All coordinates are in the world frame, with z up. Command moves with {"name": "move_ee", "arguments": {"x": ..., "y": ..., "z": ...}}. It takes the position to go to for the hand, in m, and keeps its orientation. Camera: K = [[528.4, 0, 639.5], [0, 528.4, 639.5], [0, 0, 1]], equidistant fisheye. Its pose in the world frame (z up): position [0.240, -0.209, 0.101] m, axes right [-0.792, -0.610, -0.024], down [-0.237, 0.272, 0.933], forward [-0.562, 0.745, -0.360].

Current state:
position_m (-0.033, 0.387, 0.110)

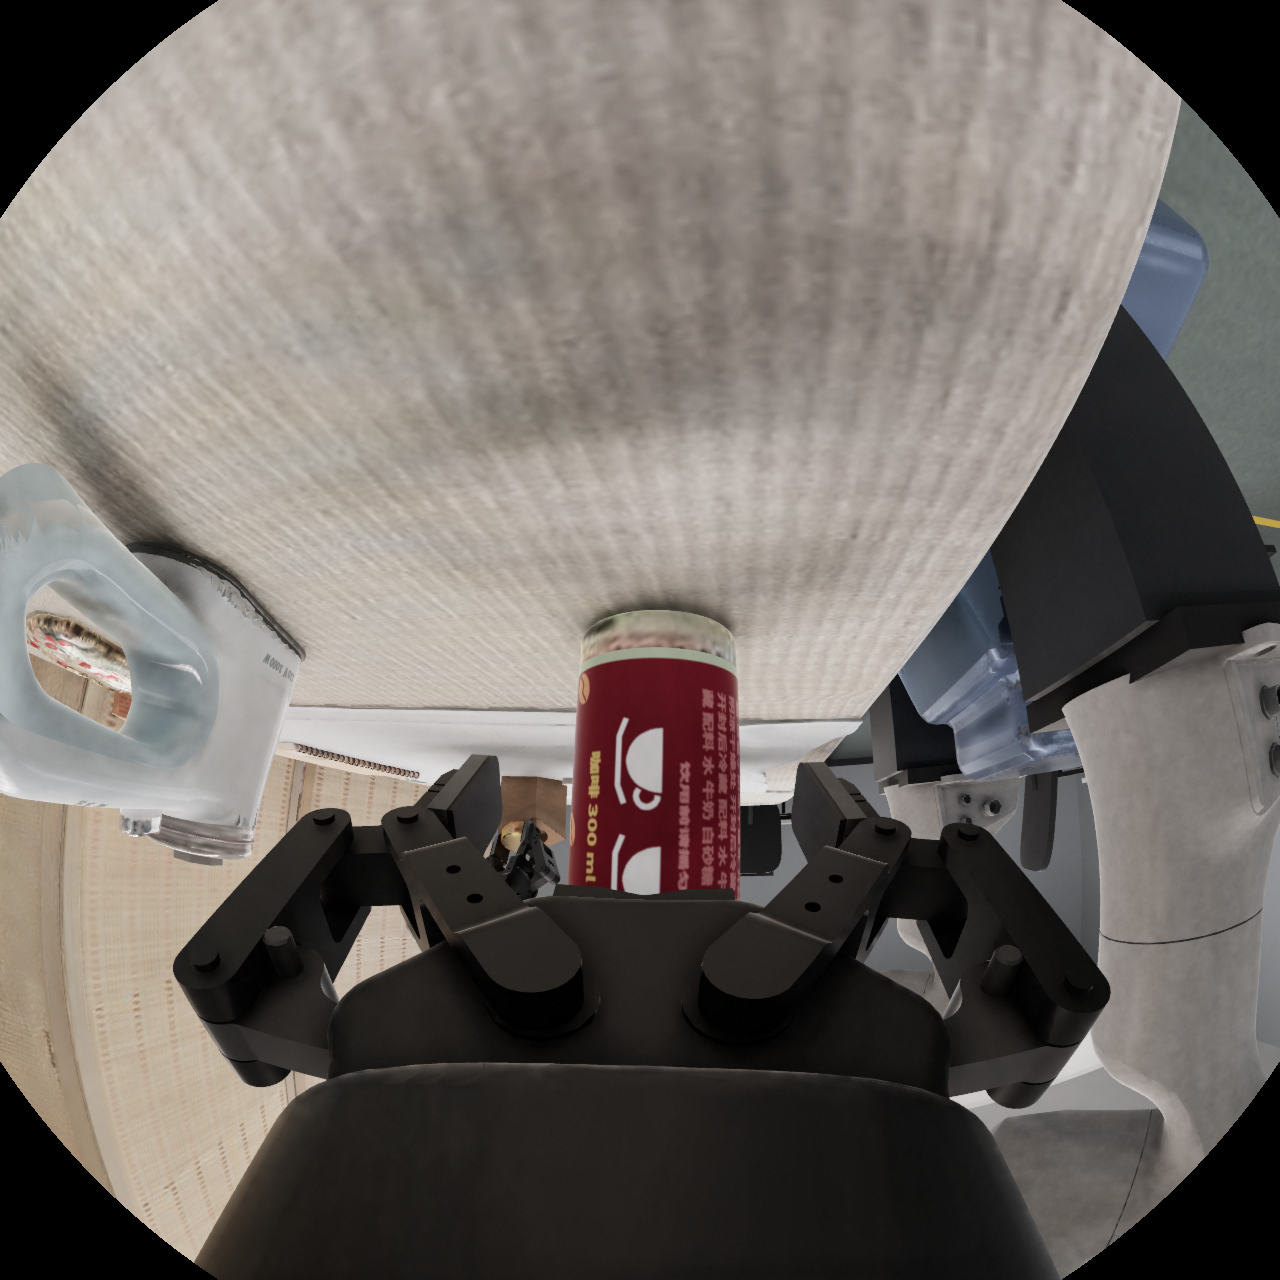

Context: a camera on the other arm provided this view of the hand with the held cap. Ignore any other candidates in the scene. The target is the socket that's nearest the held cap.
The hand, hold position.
{"name": "move_ee", "arguments": {"x": -0.033, "y": 0.387, "z": 0.110}}
